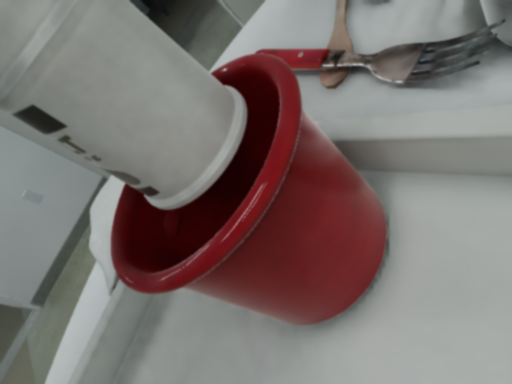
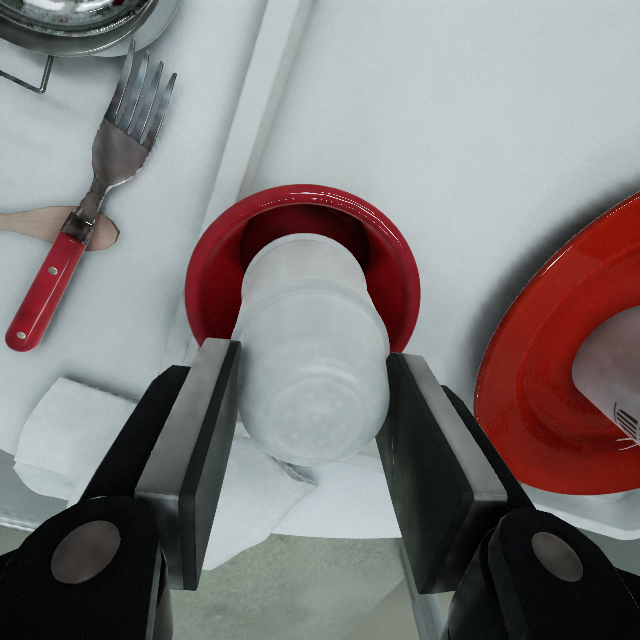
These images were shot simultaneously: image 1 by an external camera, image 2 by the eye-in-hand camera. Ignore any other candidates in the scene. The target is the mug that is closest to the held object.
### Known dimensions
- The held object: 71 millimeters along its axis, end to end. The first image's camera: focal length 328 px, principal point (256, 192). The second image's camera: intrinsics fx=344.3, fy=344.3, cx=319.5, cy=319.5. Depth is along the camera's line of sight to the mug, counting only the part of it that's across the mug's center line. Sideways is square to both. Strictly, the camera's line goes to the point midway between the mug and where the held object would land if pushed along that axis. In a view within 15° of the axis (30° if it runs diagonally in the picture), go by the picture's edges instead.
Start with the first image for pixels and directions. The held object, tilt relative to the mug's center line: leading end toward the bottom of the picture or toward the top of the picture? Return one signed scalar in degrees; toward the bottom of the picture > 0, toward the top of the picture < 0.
2
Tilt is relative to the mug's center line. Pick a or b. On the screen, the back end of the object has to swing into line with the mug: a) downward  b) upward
a
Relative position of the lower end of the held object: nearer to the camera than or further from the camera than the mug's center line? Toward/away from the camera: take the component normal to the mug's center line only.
Nearer
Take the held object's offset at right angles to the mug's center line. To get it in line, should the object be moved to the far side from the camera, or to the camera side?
To the far side from the camera, 6.1 mm.
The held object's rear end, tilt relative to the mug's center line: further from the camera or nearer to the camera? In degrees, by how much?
3° nearer
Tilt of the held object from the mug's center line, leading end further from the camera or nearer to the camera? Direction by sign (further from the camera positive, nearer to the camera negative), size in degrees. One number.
3
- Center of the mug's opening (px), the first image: (187, 157)
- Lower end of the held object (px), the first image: (193, 147)
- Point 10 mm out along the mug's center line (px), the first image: (163, 142)
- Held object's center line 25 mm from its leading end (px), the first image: (128, 98)
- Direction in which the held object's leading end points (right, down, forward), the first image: [0.61, 0.45, 0.66]
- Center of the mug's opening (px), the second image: (303, 310)
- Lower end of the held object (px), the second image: (304, 295)
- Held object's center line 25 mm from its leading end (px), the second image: (307, 321)
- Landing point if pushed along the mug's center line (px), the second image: (304, 292)
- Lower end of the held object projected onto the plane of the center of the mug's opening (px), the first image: (200, 151)
